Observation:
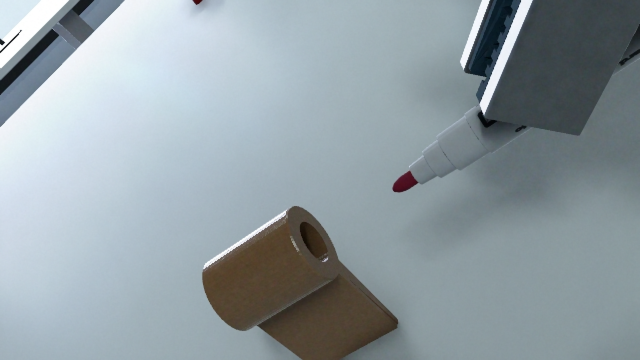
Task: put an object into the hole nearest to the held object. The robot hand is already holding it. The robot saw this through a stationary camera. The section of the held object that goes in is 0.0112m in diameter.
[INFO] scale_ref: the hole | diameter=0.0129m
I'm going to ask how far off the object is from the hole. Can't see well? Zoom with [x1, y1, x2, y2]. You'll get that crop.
[230, 50, 540, 360]
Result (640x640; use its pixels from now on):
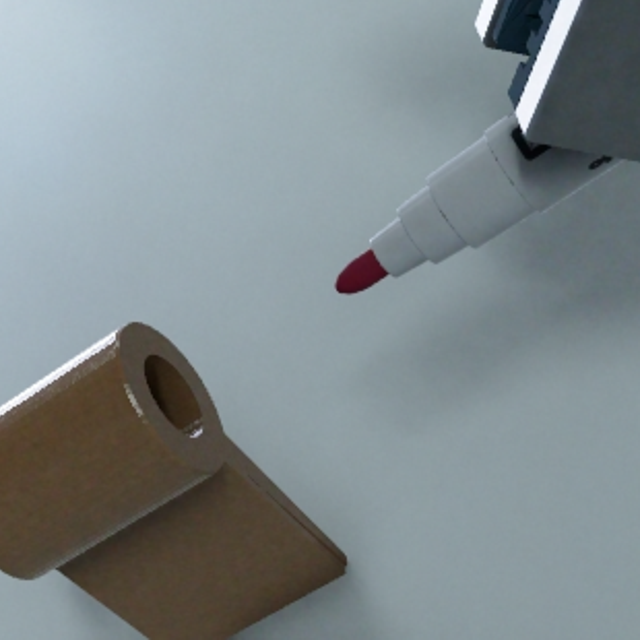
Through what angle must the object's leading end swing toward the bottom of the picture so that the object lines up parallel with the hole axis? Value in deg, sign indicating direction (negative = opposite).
-1
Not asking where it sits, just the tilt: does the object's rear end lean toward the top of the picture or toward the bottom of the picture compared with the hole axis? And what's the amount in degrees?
1° up
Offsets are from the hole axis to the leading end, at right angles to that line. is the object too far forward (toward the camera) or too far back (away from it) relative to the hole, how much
too far forward, 1.7 mm
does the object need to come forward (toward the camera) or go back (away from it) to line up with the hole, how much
back, 1.7 mm
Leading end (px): (337, 289)
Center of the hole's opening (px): (173, 395)
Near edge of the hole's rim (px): (157, 405)
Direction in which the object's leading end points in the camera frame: [-0.76, 0.54, 0.35]
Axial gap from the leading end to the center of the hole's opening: 28.0 mm
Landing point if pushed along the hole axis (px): (168, 396)
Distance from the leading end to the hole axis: 1.8 mm
